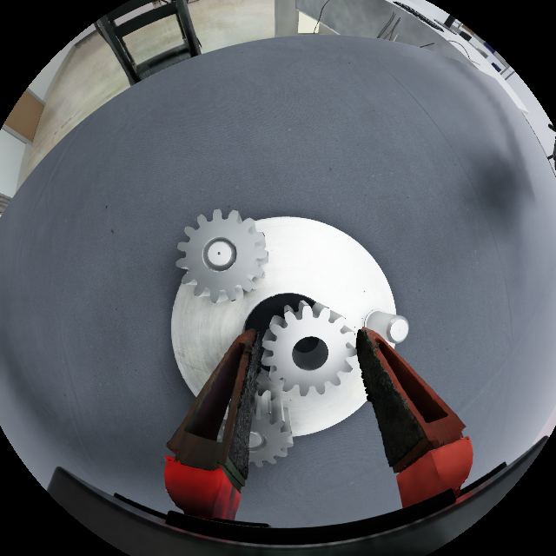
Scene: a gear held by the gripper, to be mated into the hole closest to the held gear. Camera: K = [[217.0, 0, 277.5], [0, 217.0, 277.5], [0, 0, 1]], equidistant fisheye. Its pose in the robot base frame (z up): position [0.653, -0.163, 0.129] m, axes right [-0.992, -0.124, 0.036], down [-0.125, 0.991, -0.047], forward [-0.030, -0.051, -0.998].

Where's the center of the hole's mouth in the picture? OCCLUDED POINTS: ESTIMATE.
(288, 338)
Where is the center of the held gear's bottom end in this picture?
(305, 339)
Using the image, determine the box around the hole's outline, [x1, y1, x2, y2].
[243, 293, 332, 380]
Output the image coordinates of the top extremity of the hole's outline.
(288, 293)
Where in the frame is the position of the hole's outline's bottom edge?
(288, 380)
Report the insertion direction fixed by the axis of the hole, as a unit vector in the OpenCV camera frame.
[-0.04, 0.05, 1.00]
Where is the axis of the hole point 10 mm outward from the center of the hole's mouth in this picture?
(290, 343)
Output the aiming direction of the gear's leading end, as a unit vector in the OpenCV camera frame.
[0.03, 0.03, 1.00]
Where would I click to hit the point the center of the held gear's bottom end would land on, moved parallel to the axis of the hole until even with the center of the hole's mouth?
(303, 337)
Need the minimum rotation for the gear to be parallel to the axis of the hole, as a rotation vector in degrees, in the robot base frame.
[1, -4, 0]
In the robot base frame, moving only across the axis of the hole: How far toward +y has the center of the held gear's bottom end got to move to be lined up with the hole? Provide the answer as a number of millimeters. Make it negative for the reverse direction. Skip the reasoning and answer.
1.6
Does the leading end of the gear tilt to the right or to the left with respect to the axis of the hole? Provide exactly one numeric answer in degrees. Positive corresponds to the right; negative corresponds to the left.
3.8
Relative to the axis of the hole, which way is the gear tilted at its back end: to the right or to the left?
left
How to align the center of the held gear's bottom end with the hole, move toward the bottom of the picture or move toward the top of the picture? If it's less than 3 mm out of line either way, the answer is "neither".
neither
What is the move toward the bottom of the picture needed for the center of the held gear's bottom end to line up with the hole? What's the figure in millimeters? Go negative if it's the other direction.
0.5
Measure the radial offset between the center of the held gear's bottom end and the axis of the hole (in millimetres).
8.6 mm
